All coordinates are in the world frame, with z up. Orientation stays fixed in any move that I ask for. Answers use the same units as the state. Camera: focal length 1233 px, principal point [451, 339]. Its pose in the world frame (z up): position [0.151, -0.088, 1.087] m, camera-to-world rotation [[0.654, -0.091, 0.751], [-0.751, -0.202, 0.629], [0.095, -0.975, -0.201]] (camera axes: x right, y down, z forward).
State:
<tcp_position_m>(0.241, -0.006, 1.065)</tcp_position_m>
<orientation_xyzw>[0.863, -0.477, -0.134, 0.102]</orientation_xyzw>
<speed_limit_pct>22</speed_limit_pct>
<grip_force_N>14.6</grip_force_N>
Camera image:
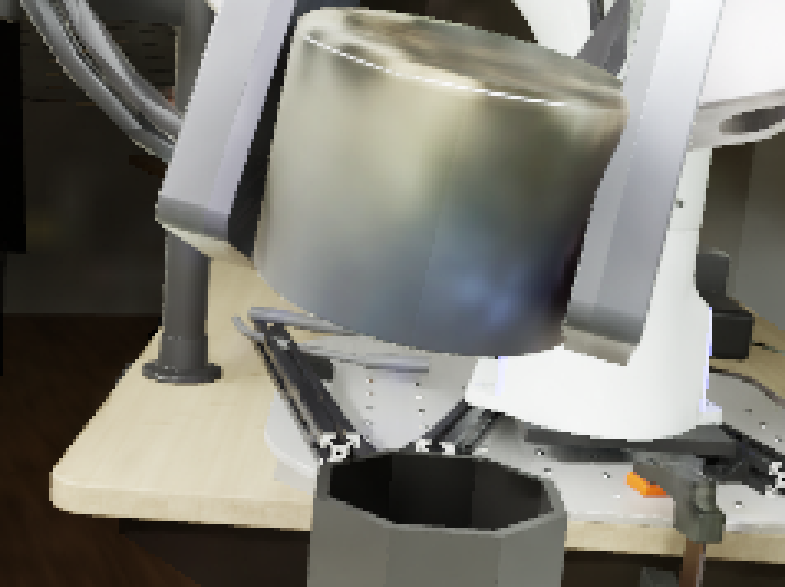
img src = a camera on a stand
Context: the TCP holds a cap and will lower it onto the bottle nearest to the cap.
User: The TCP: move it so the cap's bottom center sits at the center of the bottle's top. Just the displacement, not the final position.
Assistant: (0.004, -0.002, -0.021)

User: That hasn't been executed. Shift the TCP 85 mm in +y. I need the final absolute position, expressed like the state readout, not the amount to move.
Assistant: (0.241, 0.079, 1.065)
